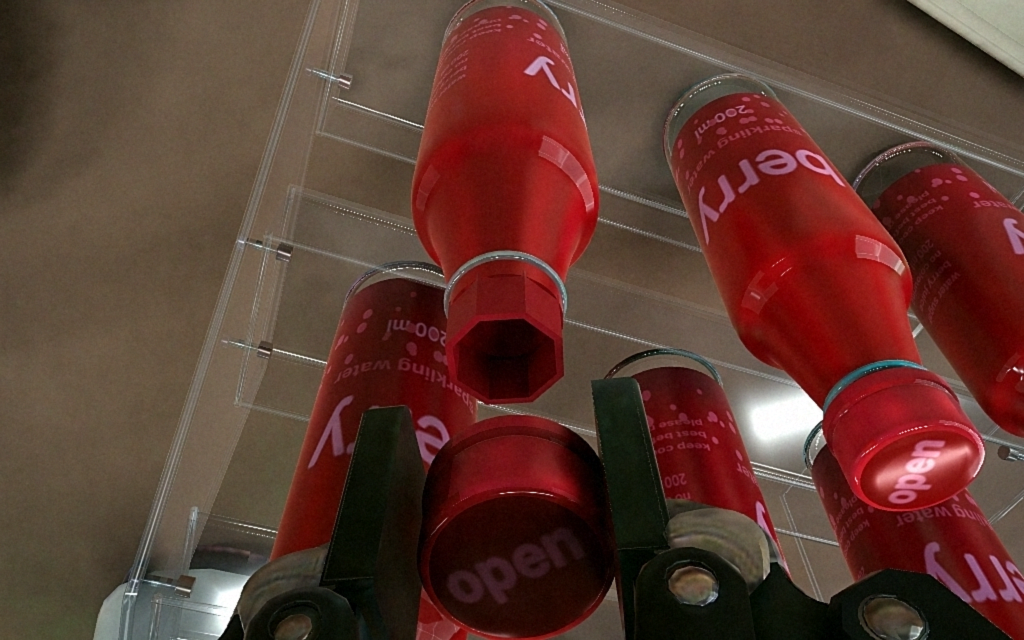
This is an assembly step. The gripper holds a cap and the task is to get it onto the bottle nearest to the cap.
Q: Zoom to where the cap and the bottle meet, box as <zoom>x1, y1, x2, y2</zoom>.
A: <zoom>250, 100, 790, 640</zoom>
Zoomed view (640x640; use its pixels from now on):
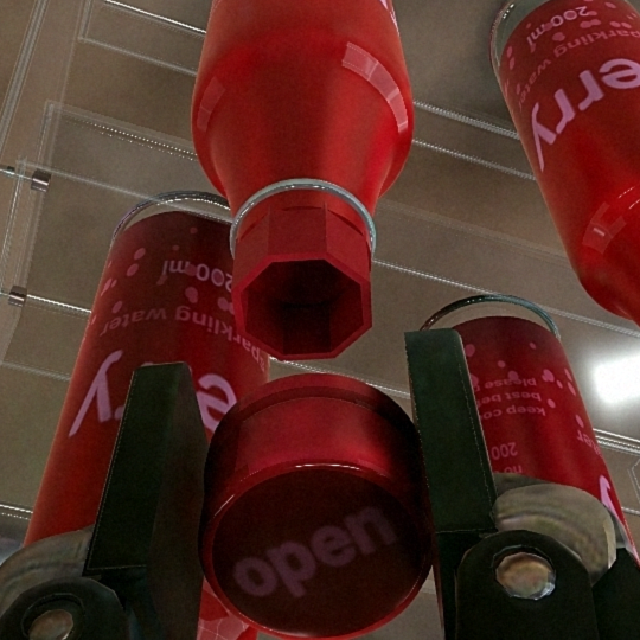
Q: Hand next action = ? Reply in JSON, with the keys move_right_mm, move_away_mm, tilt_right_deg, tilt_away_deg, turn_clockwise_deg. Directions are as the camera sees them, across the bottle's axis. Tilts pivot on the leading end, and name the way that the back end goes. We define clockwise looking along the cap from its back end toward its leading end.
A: {"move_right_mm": -1.8, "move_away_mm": -0.4, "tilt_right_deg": 0, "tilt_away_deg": 14, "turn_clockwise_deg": 0}
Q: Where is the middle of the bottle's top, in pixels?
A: [302, 308]
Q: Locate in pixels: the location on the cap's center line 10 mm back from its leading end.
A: [316, 516]
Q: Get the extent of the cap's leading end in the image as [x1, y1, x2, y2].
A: [207, 372, 424, 556]
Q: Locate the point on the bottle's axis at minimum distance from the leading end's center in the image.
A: [302, 467]
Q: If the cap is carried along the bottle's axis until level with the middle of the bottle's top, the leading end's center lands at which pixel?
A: [313, 310]
